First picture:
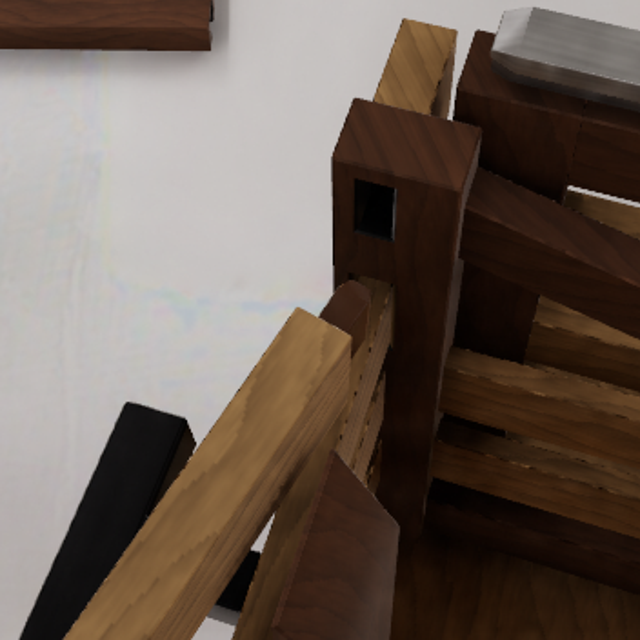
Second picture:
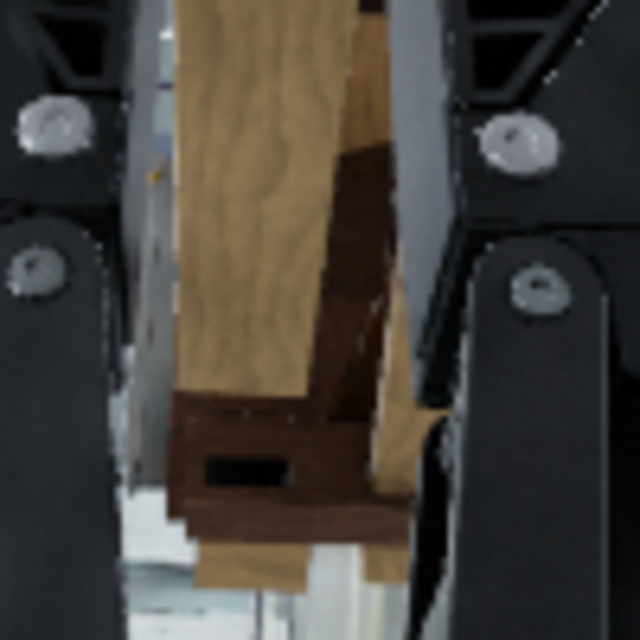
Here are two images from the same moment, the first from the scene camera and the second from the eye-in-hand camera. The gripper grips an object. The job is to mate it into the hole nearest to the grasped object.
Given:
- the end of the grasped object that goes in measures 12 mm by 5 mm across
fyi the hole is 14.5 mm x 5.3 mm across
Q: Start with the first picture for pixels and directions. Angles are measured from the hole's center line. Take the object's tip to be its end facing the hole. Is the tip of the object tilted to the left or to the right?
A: The tip is tilted to the right.
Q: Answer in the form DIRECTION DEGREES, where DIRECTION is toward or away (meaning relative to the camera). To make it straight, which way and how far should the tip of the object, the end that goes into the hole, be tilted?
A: away 2
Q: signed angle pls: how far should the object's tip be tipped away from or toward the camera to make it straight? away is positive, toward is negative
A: +2°
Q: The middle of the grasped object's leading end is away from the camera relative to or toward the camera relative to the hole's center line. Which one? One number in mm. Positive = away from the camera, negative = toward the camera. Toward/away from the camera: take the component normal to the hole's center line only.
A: -2.3
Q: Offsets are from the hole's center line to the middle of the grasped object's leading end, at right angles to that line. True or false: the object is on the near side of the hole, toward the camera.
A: True
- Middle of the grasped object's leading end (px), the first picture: [360, 300]
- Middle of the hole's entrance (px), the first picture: [374, 211]
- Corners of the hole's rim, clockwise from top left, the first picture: [357, 181], [394, 190], [391, 240], [356, 231]
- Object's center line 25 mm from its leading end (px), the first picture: [268, 436]
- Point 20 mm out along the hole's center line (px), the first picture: [335, 322]
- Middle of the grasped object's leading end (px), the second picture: [241, 399]
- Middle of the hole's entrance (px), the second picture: [249, 471]
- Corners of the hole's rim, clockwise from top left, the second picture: [209, 458], [288, 460], [288, 485], [209, 483]
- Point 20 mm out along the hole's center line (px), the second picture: [252, 398]
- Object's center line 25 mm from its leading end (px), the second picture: [245, 327]
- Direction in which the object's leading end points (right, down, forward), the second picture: [0.00, 0.66, 0.76]
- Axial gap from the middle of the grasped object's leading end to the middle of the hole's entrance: 16.5 mm
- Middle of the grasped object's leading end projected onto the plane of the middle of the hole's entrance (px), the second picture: [238, 459]
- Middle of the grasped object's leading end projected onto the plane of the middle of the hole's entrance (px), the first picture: [391, 209]
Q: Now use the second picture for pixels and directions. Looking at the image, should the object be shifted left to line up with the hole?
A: No
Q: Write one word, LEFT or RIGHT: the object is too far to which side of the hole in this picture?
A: LEFT
